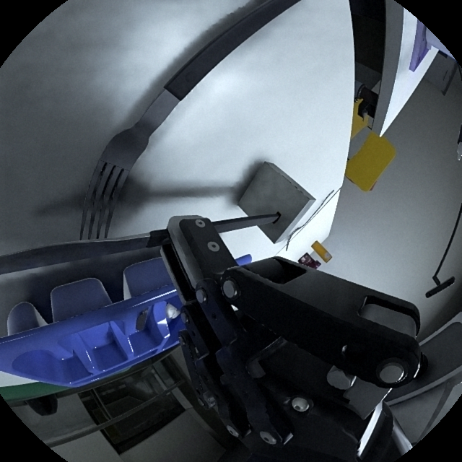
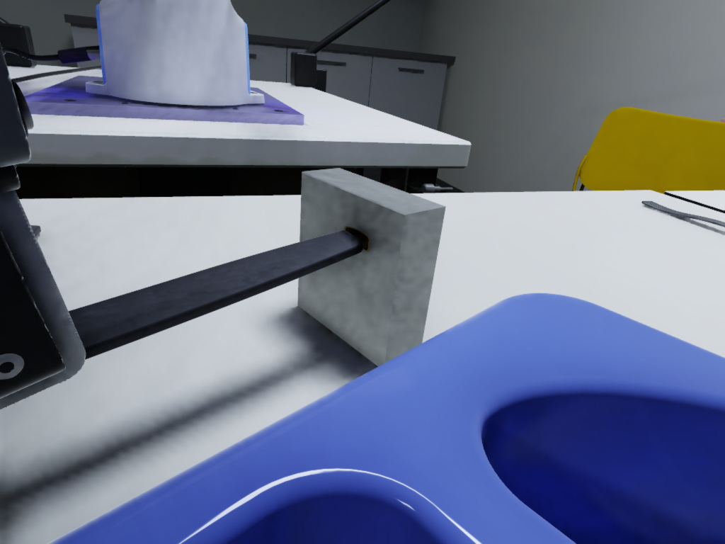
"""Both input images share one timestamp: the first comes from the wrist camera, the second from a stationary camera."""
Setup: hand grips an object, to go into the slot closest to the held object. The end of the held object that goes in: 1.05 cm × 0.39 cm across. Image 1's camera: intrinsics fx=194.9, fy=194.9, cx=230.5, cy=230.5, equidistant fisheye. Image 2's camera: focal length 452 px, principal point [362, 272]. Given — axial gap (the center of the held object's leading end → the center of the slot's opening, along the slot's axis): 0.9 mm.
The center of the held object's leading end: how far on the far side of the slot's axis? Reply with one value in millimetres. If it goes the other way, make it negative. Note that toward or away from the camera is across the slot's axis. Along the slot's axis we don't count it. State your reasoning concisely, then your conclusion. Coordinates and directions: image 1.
Image 1: leading end at [275, 218], slot at [276, 217]
Image 2: leading end at [355, 239], slot at [356, 237]
Let g be the gap along the axis, d the offset away from image 1's camera, and s the offset downward in image 1
s ≈ -0.1 mm
In image 1 it looks 0.9 mm out along the axis: 0.48 g + 0.88 d = 0.9
In image 2 it looks 0.6 mm out along the axis: 0.78 g - 0.26 d - 0.57 s = 0.6
Solving: g = 0.9 mm, d = 0.5 mm
Final answer: 0.5

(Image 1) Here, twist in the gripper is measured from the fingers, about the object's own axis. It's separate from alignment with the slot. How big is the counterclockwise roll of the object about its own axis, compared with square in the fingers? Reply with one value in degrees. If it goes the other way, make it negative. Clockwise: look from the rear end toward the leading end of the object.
-13

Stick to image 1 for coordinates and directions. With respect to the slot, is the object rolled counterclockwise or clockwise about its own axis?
Clockwise

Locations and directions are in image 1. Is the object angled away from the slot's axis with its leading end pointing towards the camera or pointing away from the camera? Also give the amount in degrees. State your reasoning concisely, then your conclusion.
Leading end at [275, 218]
50 mm back along its center line: [235, 224]
If it were straight, that would be at [239, 224]
The difference has a component of 4.2 px away from the camera
At about 1.13 px/mm, that's 4.2 / 1.13 = 3.7 mm
Its rear end leans asin(3.7 / 50) = 4° that way, so its leading end points towards the camera
Final answer: 4° towards
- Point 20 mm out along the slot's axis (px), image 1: [264, 220]
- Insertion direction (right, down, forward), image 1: [0.66, -0.14, 0.74]
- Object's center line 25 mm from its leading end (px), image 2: [291, 260]
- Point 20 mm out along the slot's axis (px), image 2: [305, 249]
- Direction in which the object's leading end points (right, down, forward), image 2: [0.72, -0.29, 0.63]
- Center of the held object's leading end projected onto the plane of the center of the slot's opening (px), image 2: [357, 239]
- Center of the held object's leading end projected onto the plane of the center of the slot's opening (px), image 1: [275, 217]
